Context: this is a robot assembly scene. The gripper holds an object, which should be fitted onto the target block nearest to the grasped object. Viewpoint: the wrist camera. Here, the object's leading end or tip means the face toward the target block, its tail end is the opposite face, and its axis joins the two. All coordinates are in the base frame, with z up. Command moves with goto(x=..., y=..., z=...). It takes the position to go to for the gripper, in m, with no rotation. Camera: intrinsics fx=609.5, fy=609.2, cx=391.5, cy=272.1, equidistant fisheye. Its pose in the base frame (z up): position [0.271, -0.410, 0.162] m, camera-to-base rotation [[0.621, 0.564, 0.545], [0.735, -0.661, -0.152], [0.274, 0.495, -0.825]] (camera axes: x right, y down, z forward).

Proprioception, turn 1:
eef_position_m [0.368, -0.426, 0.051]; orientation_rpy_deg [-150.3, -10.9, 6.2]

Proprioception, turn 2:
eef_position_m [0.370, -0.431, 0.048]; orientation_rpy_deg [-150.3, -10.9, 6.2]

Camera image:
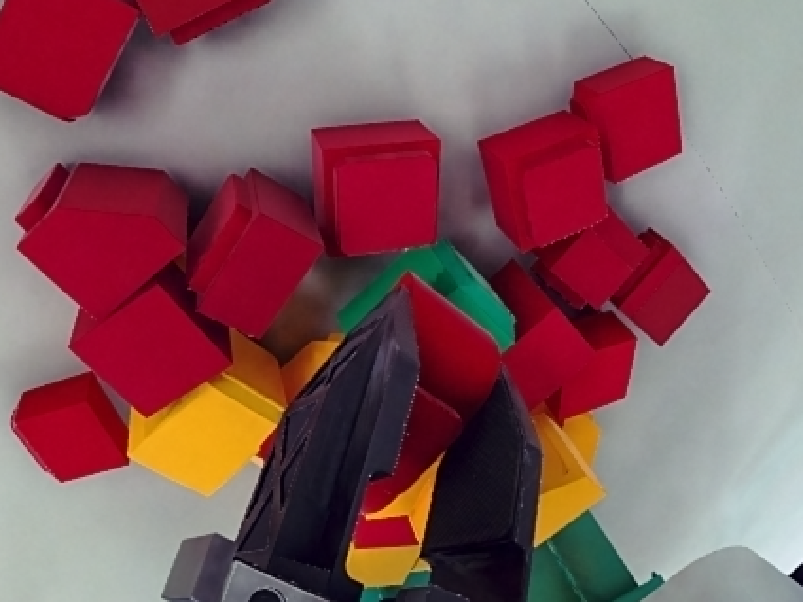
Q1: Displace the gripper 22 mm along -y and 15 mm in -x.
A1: goto(x=0.355, y=-0.453, z=0.048)
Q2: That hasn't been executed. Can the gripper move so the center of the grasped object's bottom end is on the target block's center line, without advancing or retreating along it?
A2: goto(x=0.386, y=-0.414, z=0.048)
